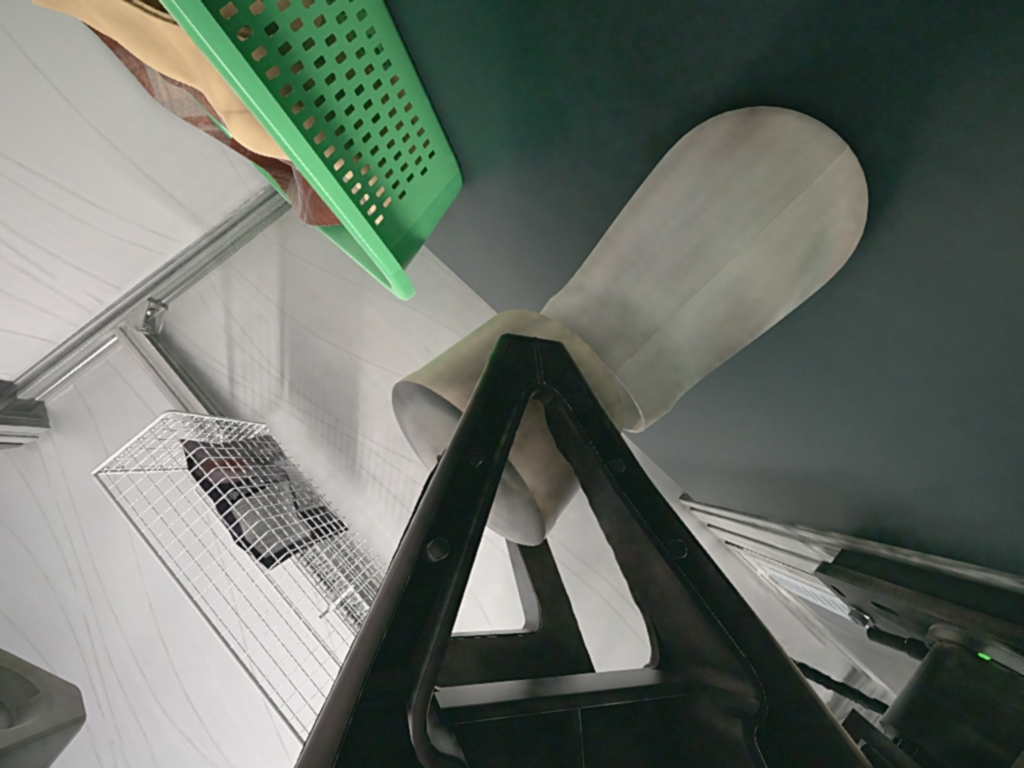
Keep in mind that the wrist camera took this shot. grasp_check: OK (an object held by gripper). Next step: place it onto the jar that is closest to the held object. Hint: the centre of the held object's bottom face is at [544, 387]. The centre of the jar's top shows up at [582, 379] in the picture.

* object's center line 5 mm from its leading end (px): [534, 397]
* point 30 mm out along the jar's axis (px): [513, 449]
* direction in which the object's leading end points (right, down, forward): [0.64, -0.57, 0.51]
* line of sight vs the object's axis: 56°
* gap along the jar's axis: 11.3 mm
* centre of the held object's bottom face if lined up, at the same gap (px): [557, 405]
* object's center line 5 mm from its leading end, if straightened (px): [532, 399]
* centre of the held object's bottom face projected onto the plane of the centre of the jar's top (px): [571, 360]
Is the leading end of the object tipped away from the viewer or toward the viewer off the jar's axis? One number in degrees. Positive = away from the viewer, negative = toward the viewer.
23
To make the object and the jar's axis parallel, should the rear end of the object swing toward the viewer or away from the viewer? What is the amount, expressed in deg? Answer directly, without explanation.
away, 23°
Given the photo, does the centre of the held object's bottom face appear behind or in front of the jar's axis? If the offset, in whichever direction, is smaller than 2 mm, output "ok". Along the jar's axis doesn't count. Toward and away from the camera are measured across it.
in front
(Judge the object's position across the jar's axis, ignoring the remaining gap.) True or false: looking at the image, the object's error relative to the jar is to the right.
False
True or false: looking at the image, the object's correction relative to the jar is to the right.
True
